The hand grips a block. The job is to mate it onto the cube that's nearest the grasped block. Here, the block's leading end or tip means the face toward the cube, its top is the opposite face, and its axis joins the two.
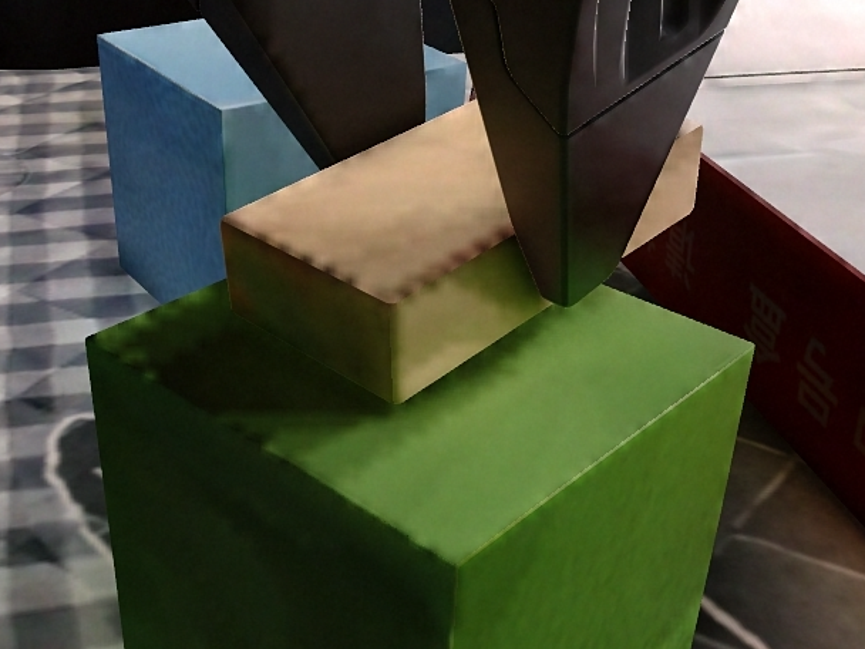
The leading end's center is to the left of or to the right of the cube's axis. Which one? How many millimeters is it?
6.0 mm right
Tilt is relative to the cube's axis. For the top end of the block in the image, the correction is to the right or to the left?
right
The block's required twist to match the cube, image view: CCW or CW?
CCW
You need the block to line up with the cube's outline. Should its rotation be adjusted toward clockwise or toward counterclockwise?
It should be adjusted toward counterclockwise.
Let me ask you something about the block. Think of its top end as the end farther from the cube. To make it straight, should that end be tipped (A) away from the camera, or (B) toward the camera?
A
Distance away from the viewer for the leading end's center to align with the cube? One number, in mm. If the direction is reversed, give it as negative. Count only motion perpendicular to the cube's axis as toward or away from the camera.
-13.9
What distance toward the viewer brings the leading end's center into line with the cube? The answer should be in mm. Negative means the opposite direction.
13.9
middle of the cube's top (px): [424, 338]
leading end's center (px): [475, 260]
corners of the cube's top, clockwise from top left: [80, 334], [405, 200], [759, 341], [456, 570]
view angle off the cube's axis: 60 deg
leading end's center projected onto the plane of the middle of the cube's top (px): [473, 289]
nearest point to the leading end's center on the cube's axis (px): [426, 307]
